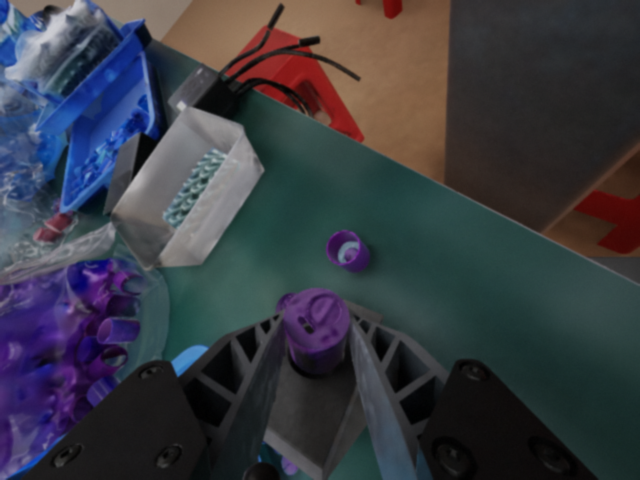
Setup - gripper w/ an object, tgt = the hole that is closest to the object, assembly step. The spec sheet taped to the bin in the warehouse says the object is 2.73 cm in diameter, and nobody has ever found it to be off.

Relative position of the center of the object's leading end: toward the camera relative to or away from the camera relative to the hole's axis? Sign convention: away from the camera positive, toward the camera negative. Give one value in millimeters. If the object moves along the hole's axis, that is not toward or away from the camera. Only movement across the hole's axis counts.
0.3

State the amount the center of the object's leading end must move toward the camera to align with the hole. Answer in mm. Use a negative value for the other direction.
0.3

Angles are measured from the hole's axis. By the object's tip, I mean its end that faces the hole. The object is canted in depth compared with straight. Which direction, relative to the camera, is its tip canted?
Away from the camera
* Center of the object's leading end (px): [317, 344]
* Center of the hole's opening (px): [315, 349]
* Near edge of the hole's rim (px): [316, 379]
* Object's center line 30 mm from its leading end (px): [316, 315]
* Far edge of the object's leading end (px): [316, 318]
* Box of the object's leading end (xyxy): [289, 318, 344, 374]
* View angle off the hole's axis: 31 degrees
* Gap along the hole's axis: 4.0 mm
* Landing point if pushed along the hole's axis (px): [317, 348]
